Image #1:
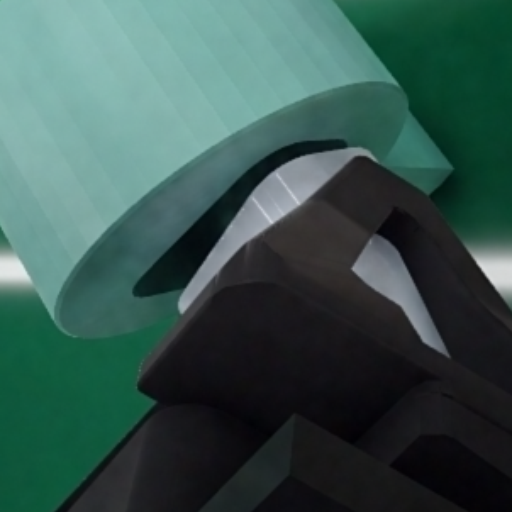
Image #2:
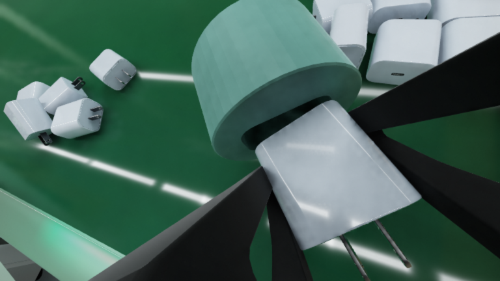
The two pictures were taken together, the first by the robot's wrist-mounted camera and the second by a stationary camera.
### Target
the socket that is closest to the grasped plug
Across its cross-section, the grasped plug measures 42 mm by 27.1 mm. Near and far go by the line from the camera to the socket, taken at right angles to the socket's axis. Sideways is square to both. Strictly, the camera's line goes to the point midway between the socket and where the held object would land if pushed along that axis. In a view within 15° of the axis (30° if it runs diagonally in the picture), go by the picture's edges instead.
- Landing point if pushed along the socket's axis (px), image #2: [292, 125]
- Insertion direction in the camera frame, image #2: [-0.33, -0.85, 0.41]
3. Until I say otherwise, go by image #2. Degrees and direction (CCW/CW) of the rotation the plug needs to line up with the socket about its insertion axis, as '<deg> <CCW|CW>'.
11 CW
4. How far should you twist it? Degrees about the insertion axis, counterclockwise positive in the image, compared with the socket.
-11
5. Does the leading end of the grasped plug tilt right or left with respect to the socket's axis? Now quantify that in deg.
Left, 5°
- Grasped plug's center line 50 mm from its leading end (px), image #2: [370, 246]
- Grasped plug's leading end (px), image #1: [271, 229]
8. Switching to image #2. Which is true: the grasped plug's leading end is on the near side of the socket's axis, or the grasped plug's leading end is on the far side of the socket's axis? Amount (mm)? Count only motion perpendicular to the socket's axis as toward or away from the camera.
Far side, 1.7 mm
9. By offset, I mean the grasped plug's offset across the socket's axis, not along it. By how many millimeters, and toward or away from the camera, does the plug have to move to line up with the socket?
1.7 mm toward the camera.
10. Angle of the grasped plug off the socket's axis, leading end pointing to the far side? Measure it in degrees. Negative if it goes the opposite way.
4
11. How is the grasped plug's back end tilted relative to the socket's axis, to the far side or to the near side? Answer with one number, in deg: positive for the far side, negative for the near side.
-4
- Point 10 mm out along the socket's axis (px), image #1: [271, 266]
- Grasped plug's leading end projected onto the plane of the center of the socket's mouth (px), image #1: [256, 208]
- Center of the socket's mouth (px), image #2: [286, 127]
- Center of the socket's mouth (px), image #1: [240, 219]
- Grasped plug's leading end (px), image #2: [296, 133]
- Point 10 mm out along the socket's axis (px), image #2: [295, 144]
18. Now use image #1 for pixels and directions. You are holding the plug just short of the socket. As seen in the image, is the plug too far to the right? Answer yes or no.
Yes
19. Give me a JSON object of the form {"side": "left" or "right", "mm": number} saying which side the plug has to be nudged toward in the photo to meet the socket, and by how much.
{"side": "left", "mm": 3.4}
